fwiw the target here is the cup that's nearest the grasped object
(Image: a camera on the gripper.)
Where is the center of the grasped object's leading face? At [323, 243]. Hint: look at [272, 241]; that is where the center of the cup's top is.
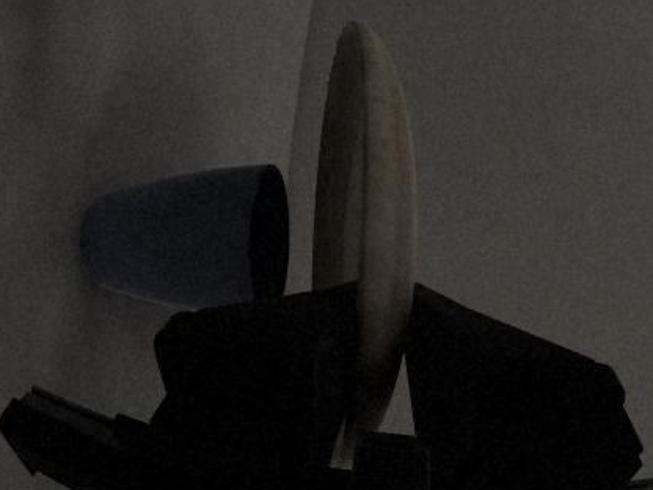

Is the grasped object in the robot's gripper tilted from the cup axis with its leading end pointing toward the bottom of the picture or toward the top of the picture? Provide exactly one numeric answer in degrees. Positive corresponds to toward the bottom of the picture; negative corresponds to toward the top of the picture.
-1
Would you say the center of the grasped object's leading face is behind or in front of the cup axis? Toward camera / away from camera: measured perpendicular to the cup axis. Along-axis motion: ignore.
in front
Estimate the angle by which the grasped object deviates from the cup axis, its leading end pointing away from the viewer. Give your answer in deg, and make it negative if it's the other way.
-12
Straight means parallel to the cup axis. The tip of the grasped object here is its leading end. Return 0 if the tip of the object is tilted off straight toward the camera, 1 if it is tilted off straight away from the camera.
0
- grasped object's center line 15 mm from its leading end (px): [356, 245]
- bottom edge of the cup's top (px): [272, 319]
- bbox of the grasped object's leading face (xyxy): [311, 20, 362, 471]
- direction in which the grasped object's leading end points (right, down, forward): [-0.98, -0.04, -0.19]
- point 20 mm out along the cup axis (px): [312, 242]
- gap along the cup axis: 27.6 mm
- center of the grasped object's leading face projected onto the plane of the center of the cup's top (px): [265, 242]
